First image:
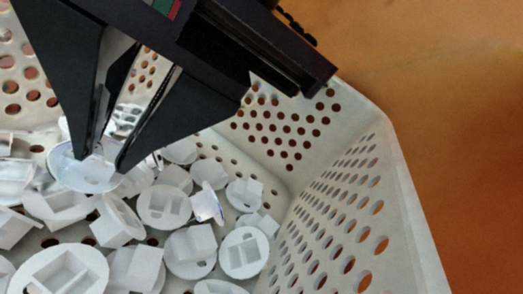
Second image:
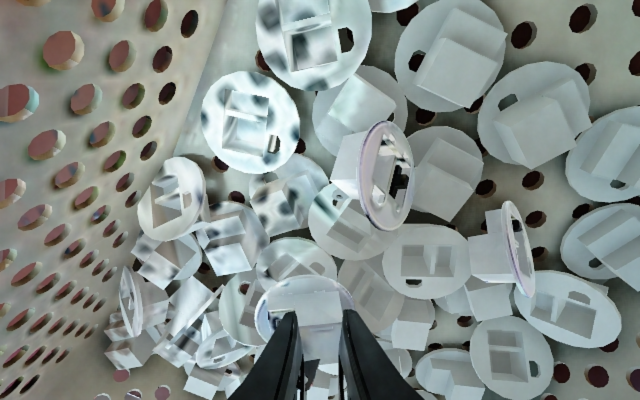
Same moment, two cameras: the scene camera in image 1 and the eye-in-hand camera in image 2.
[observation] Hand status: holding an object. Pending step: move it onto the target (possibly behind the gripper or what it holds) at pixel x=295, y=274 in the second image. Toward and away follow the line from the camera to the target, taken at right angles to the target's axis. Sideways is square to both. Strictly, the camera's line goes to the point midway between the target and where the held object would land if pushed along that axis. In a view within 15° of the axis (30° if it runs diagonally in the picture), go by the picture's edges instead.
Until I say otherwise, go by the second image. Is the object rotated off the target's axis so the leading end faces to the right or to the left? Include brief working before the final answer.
Leading end at (305, 312)
20 mm back along its center line: (309, 364)
If it were straight, that would be at (294, 365)
The difference has a component of 14.1 px to the right
At about 3.57 px/mm, that's 14.1 / 3.57 = 3.9 mm
Its rear end leans asin(3.9 / 20) = 11° that way, so its leading end points to the left
Answer: Left

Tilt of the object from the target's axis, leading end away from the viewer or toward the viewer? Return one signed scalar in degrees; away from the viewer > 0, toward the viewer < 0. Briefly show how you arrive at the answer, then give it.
If it were straight, the object would be seen about 46° from end-on
It's seen about 43° from end-on
Its rear end leans 46 - 43 = 3° toward the viewer, so its leading end points away from the viewer
Answer: 3

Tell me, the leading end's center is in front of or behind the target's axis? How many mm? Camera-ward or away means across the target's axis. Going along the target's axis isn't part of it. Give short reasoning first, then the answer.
The second image: leading end at (305, 312), target at (295, 274)
The first image: leading end at (87, 167), target at (65, 192)
Let g be the gap along the axis, d the offset away from the second image's camera, and s the offset to the right in the second image
s ≈ 6.8 mm
In the second image it looks 11.2 mm out along the axis: 0.64 g + 0.77 d - 0.03 s = 11.2
In the first image it looks 12.3 mm out along the axis: 0.63 g - 0.66 d - 0.42 s = 12.3
Solving: g = 21.2 mm, d = -2.8 mm
Answer: 2.8 mm in front

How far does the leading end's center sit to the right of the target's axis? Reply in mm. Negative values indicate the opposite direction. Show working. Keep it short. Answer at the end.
Leading end at (305, 312), target at (295, 274)
Gap along the axis ≈ 21.2 mm
Pushed straight on, it lands at (313, 272)
Its miss has a component of 16.8 px to the right
Scale that way ≈ 2.48 px/mm
Offset = 16.8 / 2.48 = 6.8 mm
Answer: 6.8
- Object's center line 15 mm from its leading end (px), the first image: (99, 148)
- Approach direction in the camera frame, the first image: [-0.48, 0.73, 0.50]
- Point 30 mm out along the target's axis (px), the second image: (278, 333)
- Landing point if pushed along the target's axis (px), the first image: (82, 194)
